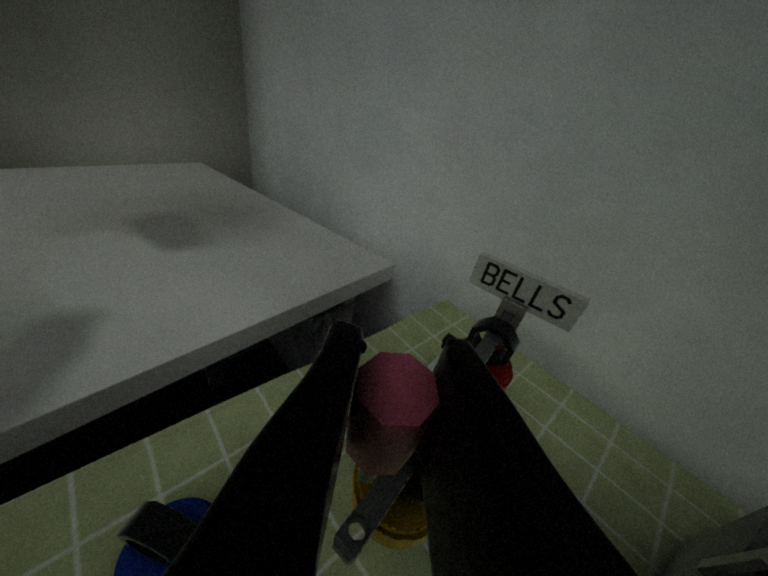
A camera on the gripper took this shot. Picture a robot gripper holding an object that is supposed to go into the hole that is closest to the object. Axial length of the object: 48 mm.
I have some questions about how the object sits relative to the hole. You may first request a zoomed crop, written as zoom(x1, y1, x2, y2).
zoom(270, 376, 470, 576)
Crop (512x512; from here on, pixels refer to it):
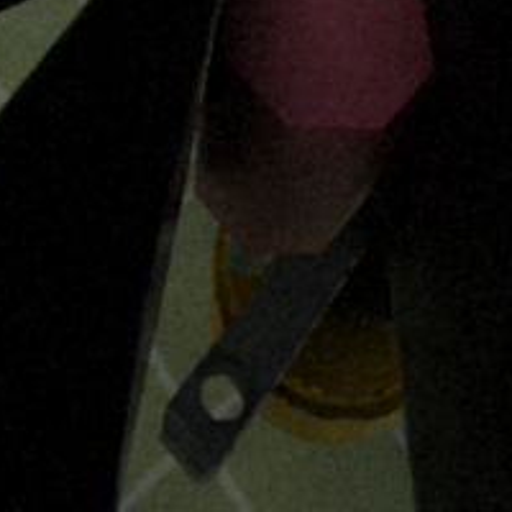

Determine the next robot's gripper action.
Tilt the object's upper end 4 degrees to the far side, pivoting on its bottom. Shift the object 0.0026 m right and 0.0019 m to the near side. Then push it straight in.
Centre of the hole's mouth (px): [225, 387]
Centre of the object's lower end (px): [242, 264]
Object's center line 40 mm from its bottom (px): [308, 80]
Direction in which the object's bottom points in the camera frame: [-0.17, 0.76, 0.63]
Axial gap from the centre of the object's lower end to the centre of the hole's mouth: 0.0288 m
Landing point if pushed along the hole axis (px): [212, 362]
